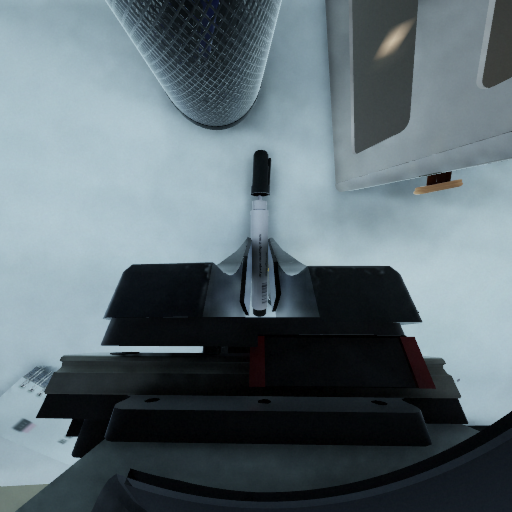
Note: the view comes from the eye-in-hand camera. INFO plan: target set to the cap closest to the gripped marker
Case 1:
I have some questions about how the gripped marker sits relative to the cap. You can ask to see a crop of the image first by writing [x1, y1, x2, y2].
[210, 160, 310, 260]
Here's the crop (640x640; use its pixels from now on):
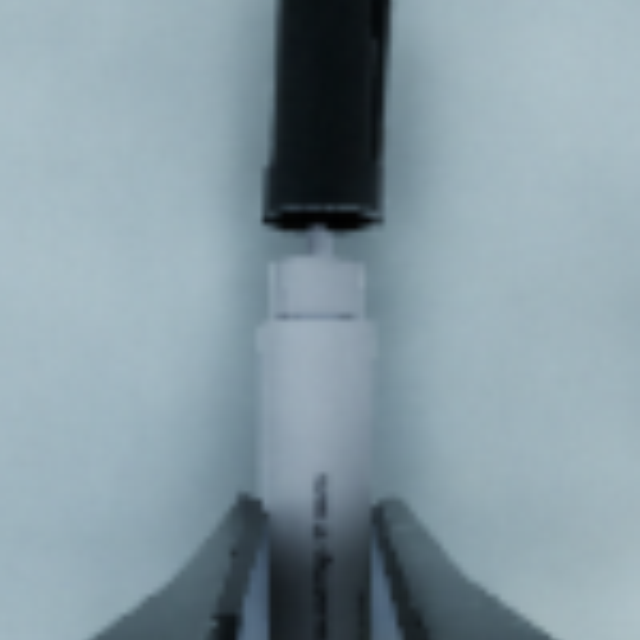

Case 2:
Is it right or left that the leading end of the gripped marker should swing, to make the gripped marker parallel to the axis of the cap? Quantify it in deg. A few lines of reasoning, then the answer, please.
Leading end at (319,226)
50 mm back along its center line: (319,594)
If it were straight, that would be at (314,594)
The difference has a component of 4.4 px right
At about 7.05 px/mm, that's 4.4 / 7.05 = 0.6 mm
Its back end leans asin(0.6 / 50) = 1° that way, so its leading end points left
Answer: 1° right
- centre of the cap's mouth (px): (323,221)
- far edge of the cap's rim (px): (322,233)
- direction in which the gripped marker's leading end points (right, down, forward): [0.00, -0.99, -0.14]
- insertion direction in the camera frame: [0.01, -0.99, -0.14]
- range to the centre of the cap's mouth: 14.6 cm
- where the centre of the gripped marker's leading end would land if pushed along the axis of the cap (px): (319,221)
